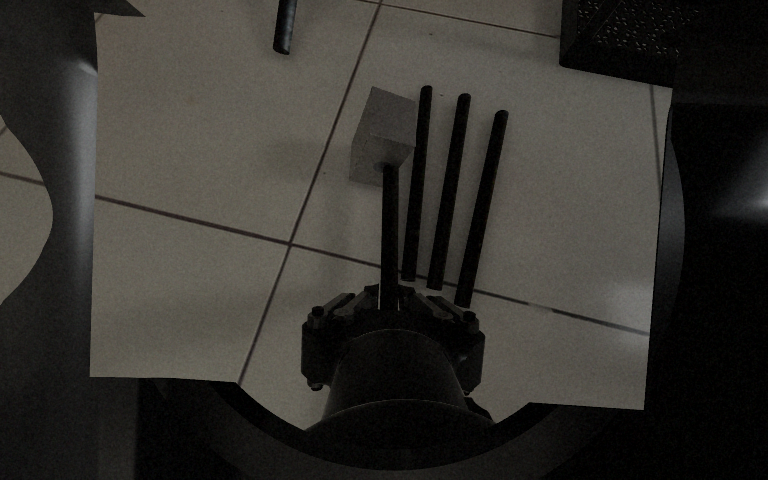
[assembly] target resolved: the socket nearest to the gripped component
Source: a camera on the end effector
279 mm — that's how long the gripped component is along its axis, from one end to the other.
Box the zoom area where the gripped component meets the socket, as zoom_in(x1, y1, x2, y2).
zoom_in(330, 120, 430, 220)
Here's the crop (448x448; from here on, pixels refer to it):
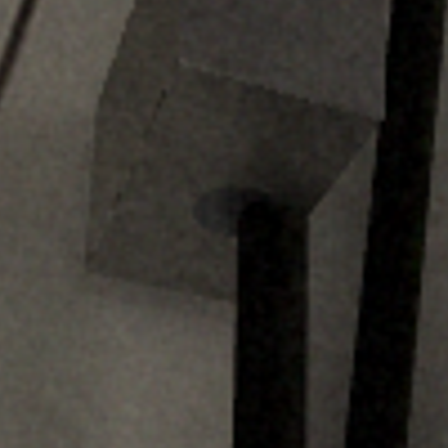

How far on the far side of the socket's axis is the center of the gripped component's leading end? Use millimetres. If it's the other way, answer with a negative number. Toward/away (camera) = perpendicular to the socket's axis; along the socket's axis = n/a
0
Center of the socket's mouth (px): (237, 211)
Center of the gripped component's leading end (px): (273, 219)
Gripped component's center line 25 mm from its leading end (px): (272, 308)
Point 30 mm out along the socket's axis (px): (233, 318)
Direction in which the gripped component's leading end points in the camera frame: [0.02, -0.96, 0.27]
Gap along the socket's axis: 2 mm
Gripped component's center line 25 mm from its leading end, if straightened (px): (271, 307)
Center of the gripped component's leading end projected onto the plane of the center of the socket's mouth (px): (274, 212)
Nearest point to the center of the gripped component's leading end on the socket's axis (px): (237, 218)
